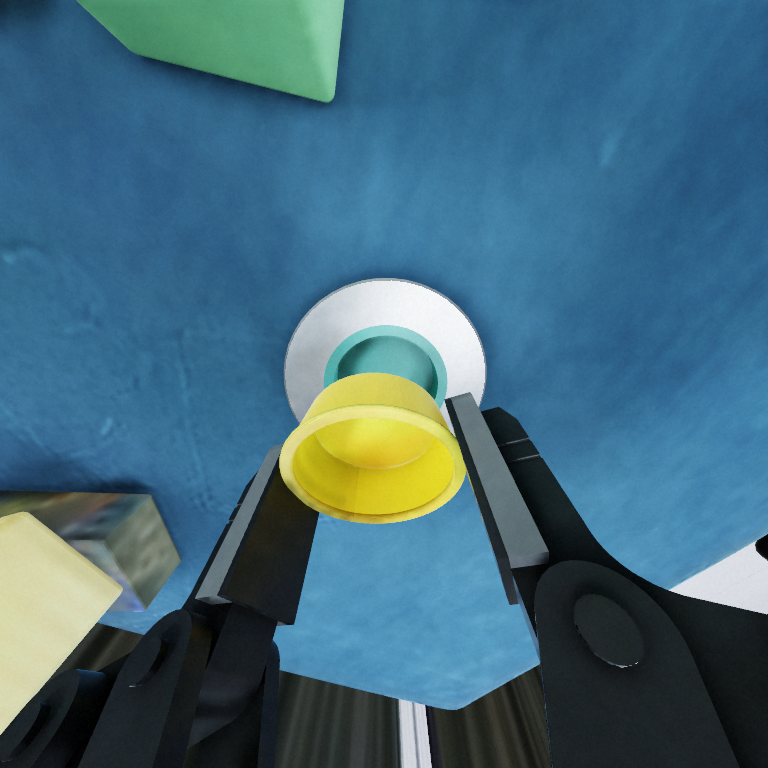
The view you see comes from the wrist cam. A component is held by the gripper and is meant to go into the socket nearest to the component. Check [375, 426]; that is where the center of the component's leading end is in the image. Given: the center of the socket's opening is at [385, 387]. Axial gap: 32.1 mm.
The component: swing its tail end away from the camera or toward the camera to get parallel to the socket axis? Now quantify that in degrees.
13° toward
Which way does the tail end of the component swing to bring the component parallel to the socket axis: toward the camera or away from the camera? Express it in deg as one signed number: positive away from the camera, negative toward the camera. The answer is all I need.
-13
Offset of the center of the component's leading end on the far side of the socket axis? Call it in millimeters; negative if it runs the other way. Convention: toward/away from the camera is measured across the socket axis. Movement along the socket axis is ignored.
-0.3
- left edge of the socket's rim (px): [333, 388]
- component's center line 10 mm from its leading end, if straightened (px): [375, 445]
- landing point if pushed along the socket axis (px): [376, 387]
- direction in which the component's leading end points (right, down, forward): [0.00, -0.57, 0.82]
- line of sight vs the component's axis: 45°
